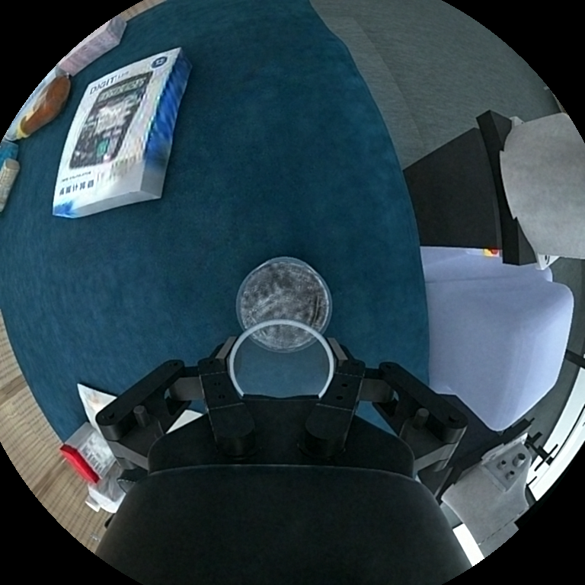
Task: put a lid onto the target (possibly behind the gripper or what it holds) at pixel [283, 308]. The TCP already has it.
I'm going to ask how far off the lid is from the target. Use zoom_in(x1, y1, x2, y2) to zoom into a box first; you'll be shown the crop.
zoom_in(70, 220, 380, 530)
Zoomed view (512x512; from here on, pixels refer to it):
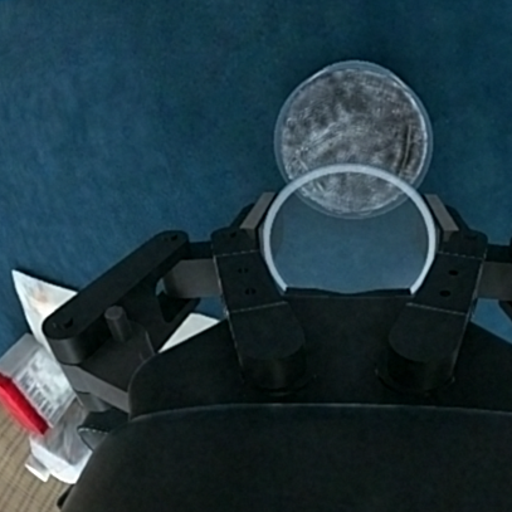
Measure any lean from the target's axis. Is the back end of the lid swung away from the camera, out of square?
No
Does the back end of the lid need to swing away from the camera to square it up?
Yes
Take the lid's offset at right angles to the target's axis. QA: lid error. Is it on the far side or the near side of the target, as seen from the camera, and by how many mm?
Far side, 31.5 mm
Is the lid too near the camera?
No
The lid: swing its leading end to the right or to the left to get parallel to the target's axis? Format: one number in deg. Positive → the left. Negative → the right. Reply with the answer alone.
-0.6
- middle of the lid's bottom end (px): x=349, y=240
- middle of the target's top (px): x=353, y=146
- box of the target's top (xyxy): [273, 65, 433, 219]
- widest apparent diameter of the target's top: 161 px
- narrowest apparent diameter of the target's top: 154 px
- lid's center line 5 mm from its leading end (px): x=349, y=246
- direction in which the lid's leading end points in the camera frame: [-0.03, -0.11, 0.99]
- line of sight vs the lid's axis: 25.1 degrees
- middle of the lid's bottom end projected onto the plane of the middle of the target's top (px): x=350, y=225
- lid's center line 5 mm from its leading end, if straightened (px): x=349, y=247
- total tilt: 4.6 degrees
